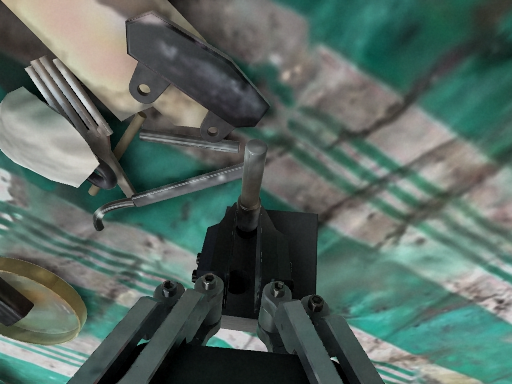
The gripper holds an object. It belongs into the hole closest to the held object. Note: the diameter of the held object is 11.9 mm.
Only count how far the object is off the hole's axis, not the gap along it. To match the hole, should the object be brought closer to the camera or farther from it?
Closer
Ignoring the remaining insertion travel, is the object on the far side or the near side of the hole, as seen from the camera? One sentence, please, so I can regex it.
It is on the far side.
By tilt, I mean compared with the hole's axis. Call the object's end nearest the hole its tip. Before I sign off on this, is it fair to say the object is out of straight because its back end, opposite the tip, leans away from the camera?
No
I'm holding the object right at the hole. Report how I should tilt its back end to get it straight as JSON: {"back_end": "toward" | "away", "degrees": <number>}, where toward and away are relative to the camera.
{"back_end": "away", "degrees": 2}
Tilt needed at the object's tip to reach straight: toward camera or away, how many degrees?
Toward, 2°
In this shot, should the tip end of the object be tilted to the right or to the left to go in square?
It should be tilted to the right.
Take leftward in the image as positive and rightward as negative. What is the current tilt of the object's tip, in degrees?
7°
